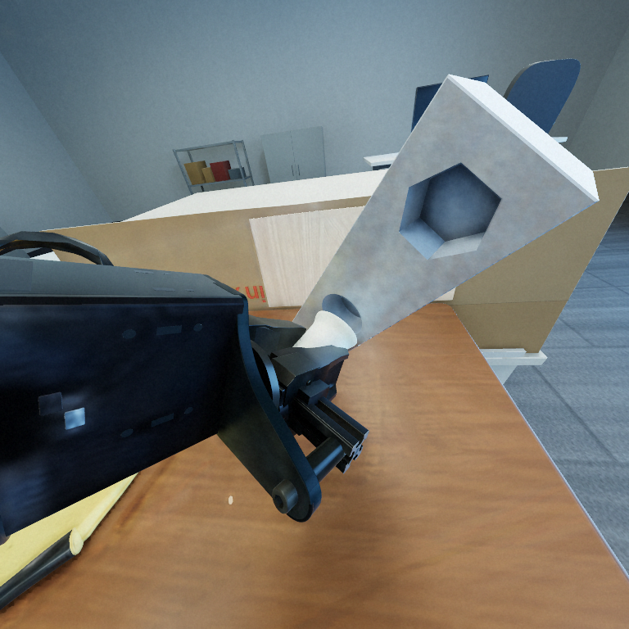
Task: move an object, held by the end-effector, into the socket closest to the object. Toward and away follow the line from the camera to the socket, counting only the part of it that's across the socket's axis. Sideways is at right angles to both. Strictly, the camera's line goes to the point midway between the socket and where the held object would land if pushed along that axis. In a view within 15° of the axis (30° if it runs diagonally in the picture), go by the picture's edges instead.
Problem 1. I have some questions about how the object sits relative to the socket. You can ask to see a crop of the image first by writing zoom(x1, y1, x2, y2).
zoom(300, 270, 400, 370)
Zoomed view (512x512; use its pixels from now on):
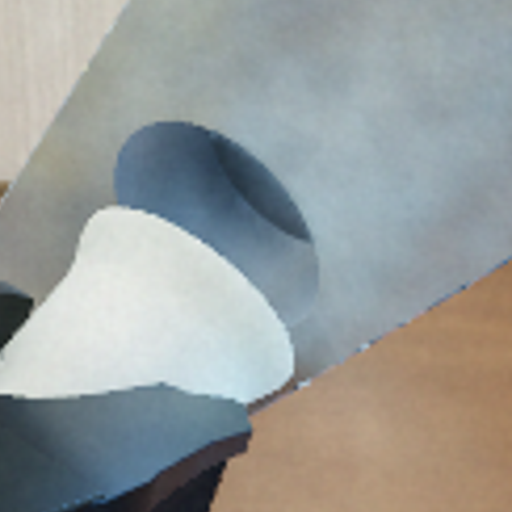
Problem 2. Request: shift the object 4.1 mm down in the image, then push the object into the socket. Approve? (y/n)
No. That move goes the wrong way. Tilt the object's rear end 7° up in the image and 11° towards the camera, pivoting on its leading end. Move the object 4.1 mm up in the image. Then slide it straight in.
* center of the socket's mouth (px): [210, 231]
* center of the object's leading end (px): [187, 298]
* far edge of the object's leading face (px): [150, 326]
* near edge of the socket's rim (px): [272, 173]
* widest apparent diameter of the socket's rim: 251 px
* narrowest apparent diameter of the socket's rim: 154 px
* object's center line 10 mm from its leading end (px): [136, 360]
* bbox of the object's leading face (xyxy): [88, 206, 294, 384]
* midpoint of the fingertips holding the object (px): [92, 409]
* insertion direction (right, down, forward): [0.66, -0.53, 0.54]
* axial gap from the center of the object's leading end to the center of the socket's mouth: 9.8 mm
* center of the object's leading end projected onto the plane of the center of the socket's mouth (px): [234, 254]
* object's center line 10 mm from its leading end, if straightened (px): [134, 347]
